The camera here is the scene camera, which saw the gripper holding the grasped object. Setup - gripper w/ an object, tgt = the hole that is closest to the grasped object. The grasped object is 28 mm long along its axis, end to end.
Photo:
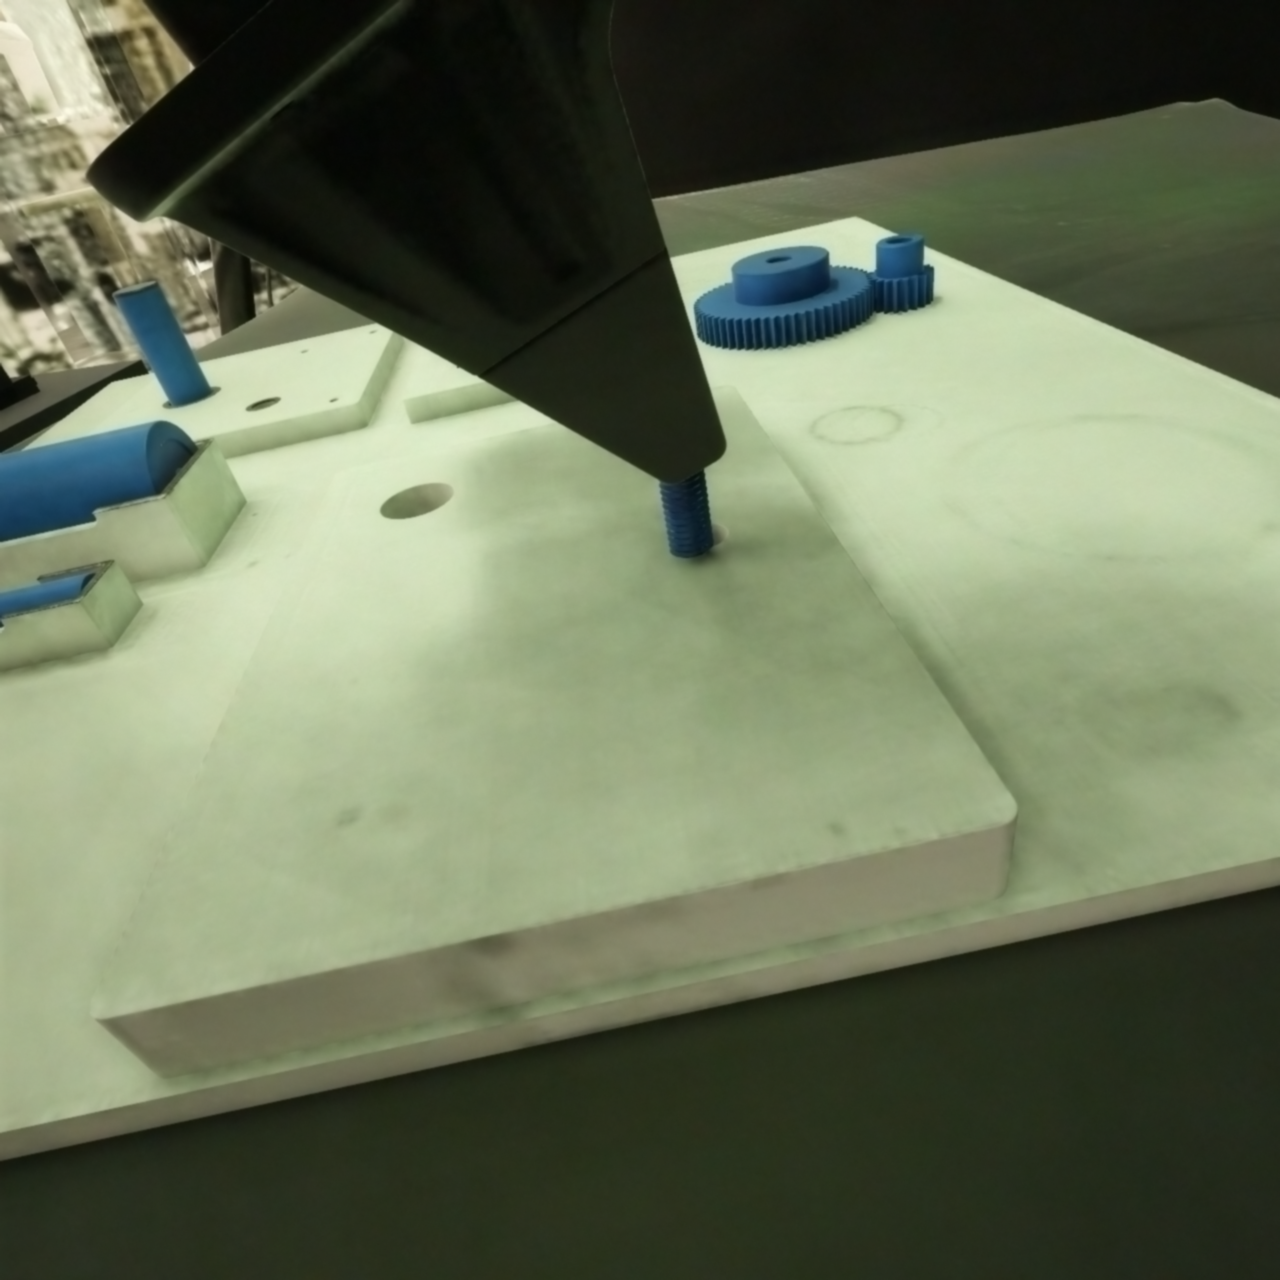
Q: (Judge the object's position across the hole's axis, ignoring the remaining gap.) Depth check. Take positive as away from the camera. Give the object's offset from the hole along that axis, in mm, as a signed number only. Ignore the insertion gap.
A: -6.0

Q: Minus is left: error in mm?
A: -2.4 mm

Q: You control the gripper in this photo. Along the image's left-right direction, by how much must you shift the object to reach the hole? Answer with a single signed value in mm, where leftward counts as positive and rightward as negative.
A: -2.4 mm

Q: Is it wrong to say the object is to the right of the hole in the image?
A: Yes
